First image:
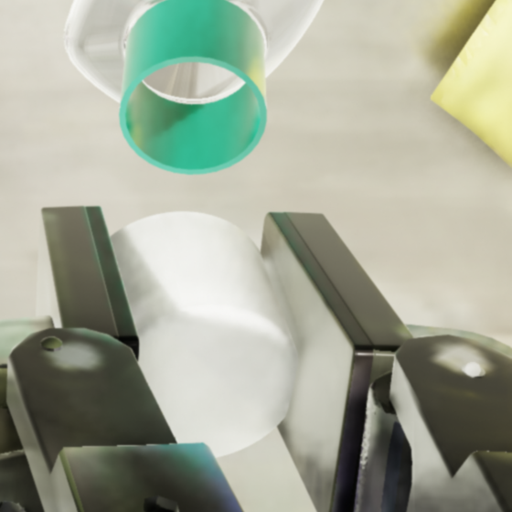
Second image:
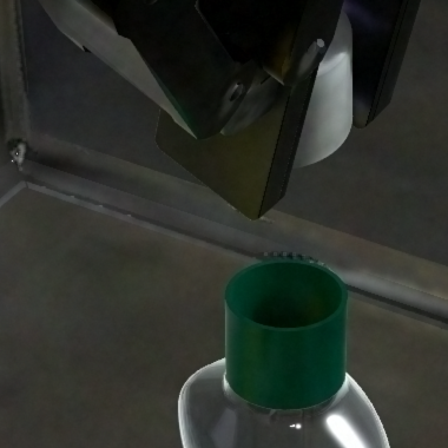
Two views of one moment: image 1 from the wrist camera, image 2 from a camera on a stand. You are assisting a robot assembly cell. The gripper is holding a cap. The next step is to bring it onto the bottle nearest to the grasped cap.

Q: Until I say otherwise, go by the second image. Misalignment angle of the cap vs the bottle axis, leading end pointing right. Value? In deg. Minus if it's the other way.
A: 1
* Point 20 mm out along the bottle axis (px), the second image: (287, 192)
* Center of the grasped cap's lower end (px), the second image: (279, 118)
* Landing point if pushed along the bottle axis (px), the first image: (179, 132)
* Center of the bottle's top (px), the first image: (192, 117)
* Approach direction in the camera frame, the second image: [-0.02, 0.80, 0.60]
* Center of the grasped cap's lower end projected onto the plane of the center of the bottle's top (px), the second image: (278, 284)
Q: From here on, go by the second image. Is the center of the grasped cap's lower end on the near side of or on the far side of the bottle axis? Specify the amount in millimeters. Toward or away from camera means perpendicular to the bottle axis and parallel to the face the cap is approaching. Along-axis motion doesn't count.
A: 3 mm to the far side
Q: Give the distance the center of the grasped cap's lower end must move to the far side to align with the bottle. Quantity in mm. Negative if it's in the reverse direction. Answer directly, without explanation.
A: -3
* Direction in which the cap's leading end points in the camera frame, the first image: [-0.02, -0.54, 0.84]
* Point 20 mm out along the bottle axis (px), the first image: (188, 209)
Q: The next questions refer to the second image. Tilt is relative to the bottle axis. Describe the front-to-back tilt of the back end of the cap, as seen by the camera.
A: Leaning toward the camera
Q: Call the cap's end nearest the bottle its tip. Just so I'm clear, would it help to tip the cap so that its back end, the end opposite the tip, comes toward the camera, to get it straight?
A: No
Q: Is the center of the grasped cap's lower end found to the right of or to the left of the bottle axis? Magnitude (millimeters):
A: 1 mm left
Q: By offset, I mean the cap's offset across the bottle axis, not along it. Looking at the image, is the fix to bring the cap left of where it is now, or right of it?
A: The fix is to bring it right.
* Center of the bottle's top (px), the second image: (286, 294)
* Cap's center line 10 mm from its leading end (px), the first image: (186, 340)
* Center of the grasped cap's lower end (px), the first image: (172, 288)
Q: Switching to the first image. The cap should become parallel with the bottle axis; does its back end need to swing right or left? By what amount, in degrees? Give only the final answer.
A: 11 degrees left
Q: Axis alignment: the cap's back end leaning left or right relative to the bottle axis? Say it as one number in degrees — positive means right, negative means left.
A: 11
